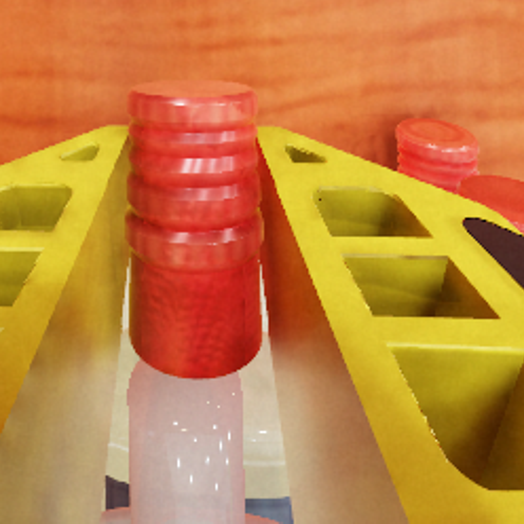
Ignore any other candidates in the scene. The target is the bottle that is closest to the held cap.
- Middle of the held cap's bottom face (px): [195, 333]
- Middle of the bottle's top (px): [184, 386]
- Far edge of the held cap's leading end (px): [193, 295]
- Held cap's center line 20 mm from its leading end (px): [193, 192]
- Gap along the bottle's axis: 10.9 mm
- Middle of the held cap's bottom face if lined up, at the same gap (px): [182, 319]
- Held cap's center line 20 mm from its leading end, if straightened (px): [192, 204]
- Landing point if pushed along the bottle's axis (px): [197, 403]

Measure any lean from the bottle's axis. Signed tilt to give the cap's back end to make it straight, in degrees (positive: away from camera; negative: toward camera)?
-11.6°

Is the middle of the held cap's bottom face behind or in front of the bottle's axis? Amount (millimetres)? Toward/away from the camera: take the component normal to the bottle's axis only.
In front, 2.7 mm

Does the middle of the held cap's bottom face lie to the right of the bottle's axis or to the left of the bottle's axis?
Right

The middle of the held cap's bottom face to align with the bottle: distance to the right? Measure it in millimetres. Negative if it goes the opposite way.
-1.9
